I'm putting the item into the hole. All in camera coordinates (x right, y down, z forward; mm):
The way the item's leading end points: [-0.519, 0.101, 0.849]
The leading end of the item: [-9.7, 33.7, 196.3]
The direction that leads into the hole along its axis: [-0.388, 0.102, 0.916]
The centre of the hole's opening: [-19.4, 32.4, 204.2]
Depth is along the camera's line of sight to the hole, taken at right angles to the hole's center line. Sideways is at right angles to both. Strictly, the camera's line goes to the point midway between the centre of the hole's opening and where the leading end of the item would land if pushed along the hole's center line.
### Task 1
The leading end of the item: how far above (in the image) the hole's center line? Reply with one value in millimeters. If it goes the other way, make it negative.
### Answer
-1.2
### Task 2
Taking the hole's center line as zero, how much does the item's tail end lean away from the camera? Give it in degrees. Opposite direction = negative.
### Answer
8
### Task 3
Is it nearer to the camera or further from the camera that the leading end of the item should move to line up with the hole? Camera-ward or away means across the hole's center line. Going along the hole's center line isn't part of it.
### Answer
Nearer
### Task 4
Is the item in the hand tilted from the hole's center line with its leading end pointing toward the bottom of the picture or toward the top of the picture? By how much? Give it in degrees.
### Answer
Down, 2°
